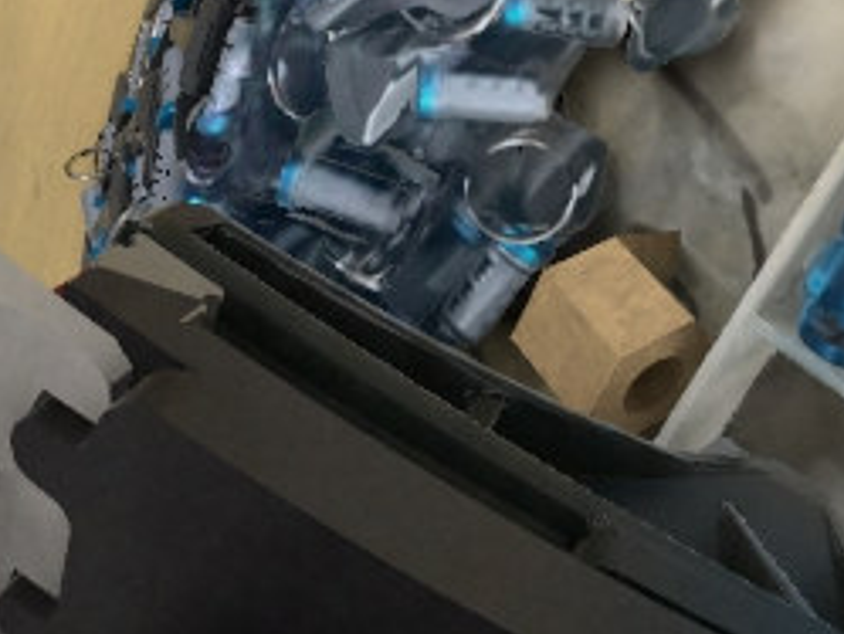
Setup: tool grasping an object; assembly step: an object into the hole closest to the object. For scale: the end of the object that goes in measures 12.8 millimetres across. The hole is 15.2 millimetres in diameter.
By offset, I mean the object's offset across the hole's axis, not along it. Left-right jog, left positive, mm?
-1.9 mm
